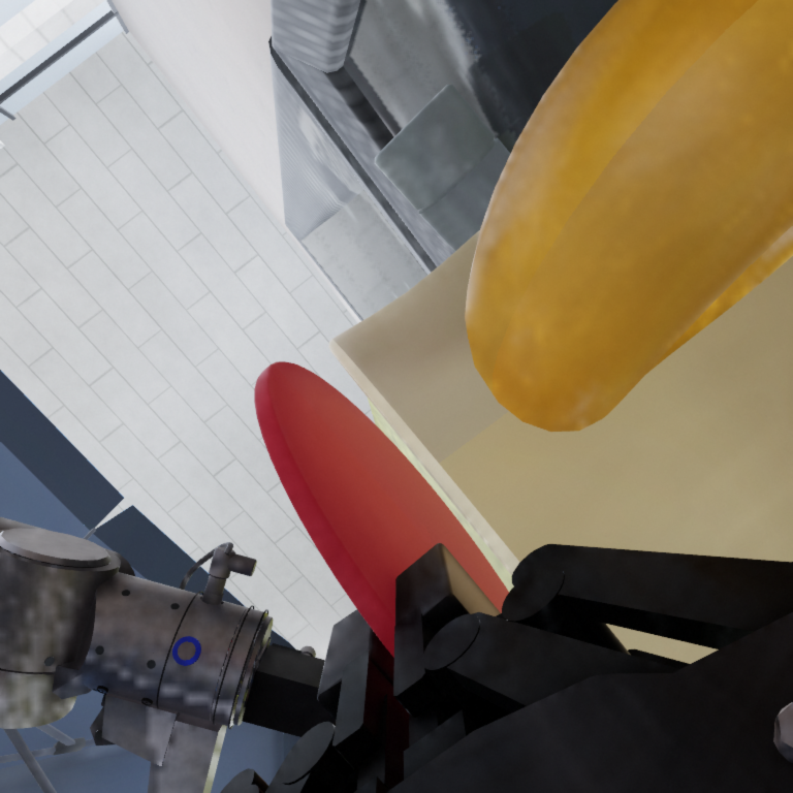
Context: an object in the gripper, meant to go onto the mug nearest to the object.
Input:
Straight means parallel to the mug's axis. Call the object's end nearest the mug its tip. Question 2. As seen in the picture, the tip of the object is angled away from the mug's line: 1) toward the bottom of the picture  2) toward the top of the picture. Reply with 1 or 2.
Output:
1
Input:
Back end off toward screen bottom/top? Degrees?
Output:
Toward screen top, 2°
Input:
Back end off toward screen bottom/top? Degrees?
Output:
Toward screen top, 2°
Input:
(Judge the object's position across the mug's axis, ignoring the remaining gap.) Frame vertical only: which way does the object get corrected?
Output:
Toward the bottom
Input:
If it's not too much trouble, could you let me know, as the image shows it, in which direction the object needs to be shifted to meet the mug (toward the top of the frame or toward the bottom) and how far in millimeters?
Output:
Toward the bottom of the frame, 3.9 mm
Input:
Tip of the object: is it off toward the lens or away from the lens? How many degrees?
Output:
Toward the lens, 8°
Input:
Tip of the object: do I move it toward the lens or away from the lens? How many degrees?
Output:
Away from the lens, 8°
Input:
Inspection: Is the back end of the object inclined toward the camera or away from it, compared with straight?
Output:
The back end is inclined 8° away from the camera.
